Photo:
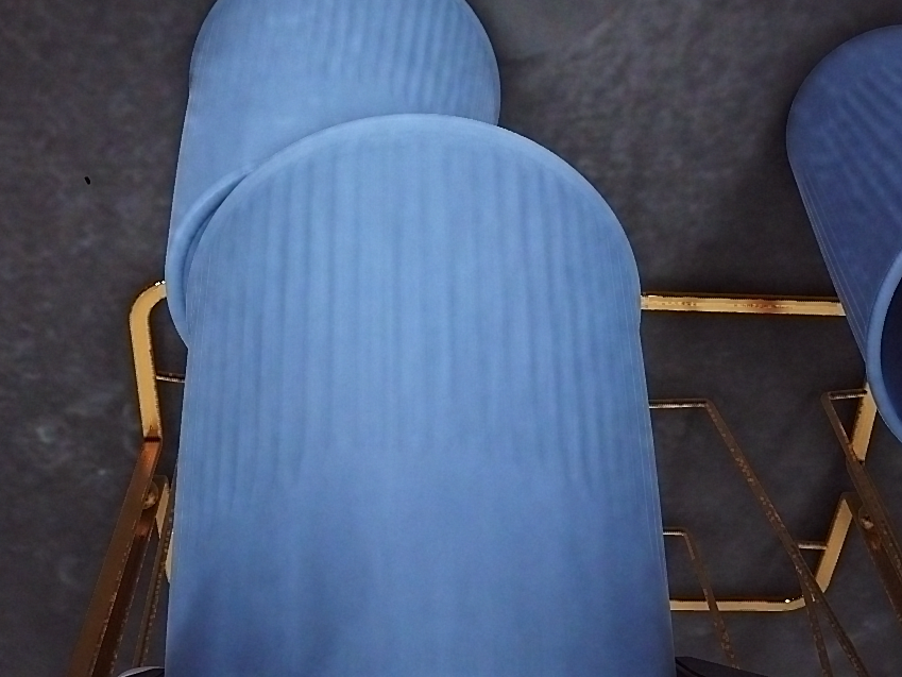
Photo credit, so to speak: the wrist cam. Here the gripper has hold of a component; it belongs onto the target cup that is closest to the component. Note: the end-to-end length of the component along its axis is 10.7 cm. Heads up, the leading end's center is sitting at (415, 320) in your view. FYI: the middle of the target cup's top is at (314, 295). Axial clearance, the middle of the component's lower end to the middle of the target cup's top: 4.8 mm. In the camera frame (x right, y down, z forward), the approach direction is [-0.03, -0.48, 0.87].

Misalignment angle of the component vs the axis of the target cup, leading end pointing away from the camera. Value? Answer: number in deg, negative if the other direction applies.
-1
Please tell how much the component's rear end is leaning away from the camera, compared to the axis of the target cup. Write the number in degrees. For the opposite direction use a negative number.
1
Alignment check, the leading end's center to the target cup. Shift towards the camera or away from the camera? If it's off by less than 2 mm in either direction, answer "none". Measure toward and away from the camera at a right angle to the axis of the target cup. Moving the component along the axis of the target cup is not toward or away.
none
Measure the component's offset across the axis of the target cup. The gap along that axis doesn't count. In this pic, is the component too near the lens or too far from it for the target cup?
Too far
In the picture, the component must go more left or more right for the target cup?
More left
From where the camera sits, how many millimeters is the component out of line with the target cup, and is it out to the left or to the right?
19.4 mm, to the right
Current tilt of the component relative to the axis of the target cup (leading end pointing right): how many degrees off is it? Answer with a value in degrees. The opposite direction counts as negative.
-1
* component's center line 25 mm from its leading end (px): (417, 401)
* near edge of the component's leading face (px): (438, 111)
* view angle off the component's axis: 33°
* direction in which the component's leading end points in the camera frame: [-0.04, -0.50, 0.86]
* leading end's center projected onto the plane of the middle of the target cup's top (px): (415, 307)
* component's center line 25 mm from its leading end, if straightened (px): (415, 398)
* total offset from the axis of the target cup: 19.4 mm
